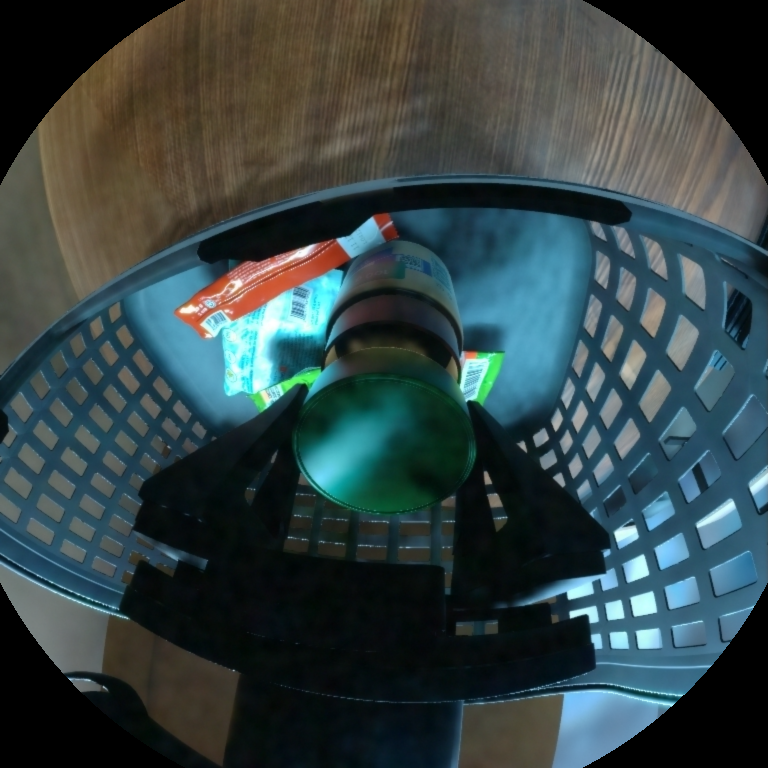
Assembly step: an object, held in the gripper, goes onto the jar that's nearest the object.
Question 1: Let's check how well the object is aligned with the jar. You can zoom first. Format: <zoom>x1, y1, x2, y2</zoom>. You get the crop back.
<zoom>230, 270, 490, 530</zoom>
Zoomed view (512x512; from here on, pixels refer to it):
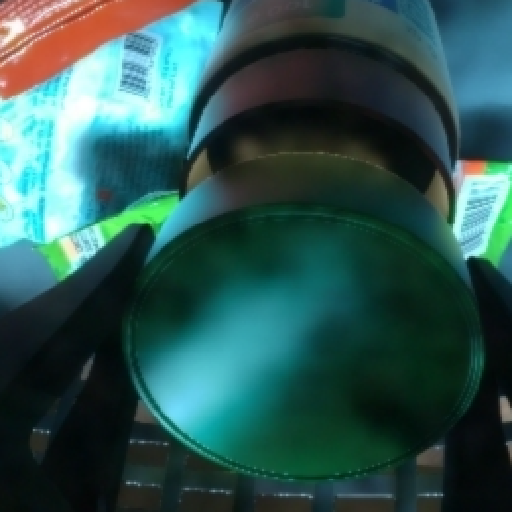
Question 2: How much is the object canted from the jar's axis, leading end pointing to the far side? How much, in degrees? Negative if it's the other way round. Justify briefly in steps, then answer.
If it were straight, the object would be seen about 53° from end-on
It's seen about 35° from end-on
Its rear end leans 53 - 35 = 18° to the near side, so its leading end points to the far side
Answer: 18
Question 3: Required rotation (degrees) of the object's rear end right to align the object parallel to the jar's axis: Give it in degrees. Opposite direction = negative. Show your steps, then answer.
Leading end at (307, 303)
20 mm back along its center line: (300, 369)
If it were straight, that would be at (298, 390)
The difference has a component of 0.4 px right
At about 5.57 px/mm, that's 0.4 / 5.57 = 0.1 mm
Its rear end leans asin(0.1 / 20) = 0° that way
Answer: 0
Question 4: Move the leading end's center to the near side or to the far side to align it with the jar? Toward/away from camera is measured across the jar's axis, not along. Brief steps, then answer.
Leading end at (307, 303), jar at (316, 217)
Gap along the axis ≈ 16.1 mm
Pushed straight on, it lands at (312, 245)
Its miss has a component of 28.7 px to the far side
Scale that way ≈ 3.19 px/mm
Offset = 28.7 / 3.19 = 9.0 mm
Answer: near side
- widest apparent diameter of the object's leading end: 319 px
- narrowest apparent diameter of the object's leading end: 263 px
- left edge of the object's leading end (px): (150, 286)
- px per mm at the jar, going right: 4.8
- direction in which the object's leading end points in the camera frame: [0.06, -0.46, 0.89]
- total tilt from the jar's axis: 18°
